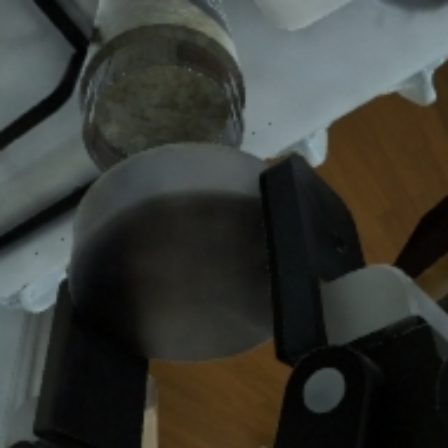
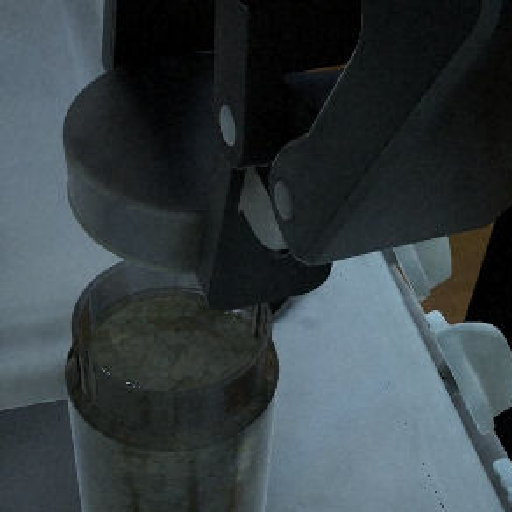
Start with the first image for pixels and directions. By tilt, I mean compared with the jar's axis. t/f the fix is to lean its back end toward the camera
false

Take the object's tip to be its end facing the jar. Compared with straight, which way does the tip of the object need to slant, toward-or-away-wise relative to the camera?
Toward the camera

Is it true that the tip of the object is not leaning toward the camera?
Yes

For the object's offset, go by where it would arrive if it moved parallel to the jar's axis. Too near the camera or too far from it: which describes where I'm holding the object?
Too far from it.

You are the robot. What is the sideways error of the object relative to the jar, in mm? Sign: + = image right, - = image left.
+5 mm

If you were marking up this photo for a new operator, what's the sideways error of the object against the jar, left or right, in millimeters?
Right, 5 mm

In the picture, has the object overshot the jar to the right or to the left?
It has overshot to the right.
